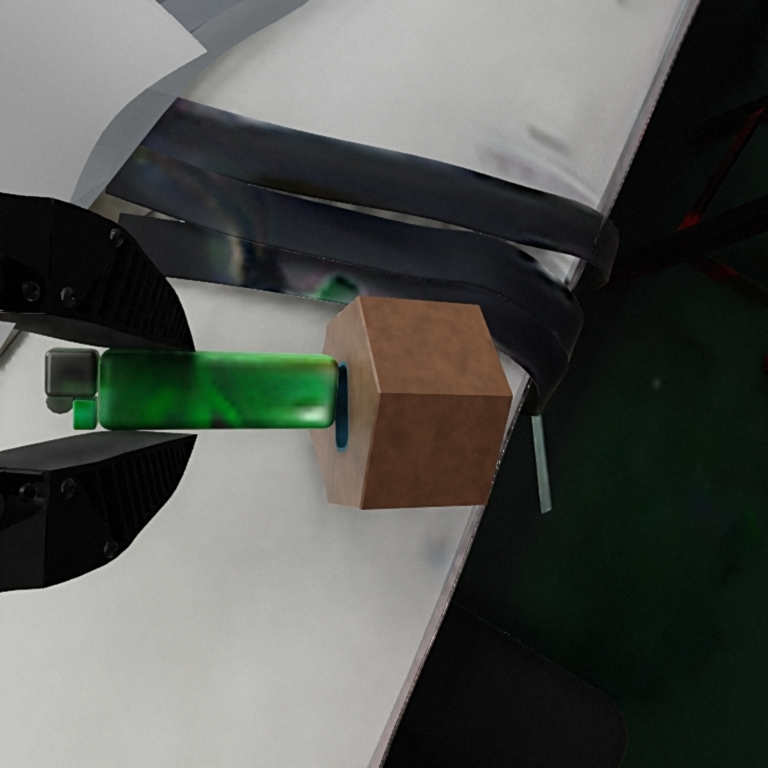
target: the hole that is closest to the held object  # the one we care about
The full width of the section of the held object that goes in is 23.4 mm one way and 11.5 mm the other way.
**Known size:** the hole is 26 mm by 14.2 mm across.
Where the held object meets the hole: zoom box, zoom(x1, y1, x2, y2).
zoom(10, 180, 420, 590)
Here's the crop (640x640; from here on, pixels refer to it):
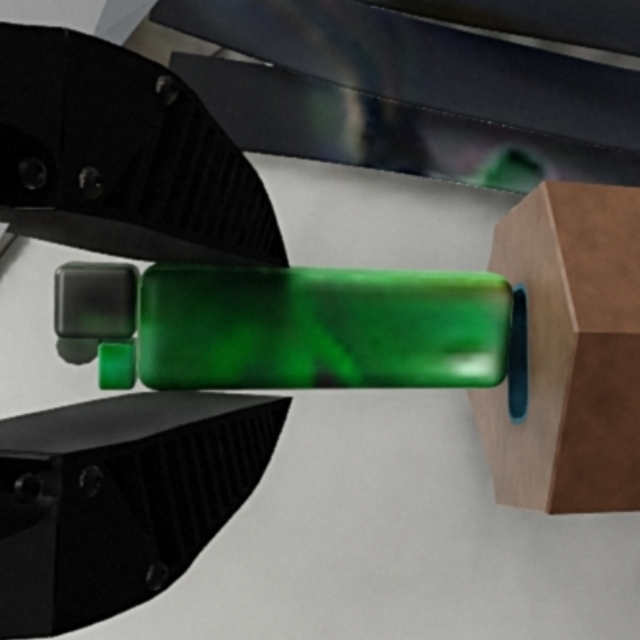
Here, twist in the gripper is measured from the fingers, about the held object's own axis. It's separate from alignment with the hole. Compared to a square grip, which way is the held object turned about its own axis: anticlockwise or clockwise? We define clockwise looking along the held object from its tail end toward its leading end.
clockwise
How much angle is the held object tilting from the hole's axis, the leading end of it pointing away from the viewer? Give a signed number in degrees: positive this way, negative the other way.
-0.1
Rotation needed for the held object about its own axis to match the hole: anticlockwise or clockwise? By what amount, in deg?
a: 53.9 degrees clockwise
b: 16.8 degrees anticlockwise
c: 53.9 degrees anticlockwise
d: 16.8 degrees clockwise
b
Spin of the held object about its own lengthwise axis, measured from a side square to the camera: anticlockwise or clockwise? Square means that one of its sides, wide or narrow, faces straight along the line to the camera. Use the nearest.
clockwise
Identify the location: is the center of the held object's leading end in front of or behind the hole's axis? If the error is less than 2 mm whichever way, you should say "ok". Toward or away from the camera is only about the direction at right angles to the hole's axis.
ok
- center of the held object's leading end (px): (507, 330)
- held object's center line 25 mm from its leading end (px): (382, 327)
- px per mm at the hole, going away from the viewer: 1.3
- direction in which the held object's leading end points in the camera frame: [0.94, 0.03, 0.33]
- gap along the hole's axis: 1.9 mm
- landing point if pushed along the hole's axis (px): (517, 331)
